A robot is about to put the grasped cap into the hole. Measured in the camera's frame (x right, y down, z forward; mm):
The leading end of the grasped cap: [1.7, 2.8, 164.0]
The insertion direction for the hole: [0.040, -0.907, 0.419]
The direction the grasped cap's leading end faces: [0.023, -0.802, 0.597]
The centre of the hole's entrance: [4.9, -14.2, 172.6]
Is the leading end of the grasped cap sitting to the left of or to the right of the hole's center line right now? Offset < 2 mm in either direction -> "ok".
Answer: left
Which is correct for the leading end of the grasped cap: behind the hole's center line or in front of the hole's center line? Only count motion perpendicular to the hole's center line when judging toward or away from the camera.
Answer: in front
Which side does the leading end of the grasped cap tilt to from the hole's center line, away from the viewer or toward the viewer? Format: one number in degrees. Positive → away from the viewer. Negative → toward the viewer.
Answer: 12
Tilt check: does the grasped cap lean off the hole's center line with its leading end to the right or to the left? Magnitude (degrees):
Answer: left, 1°
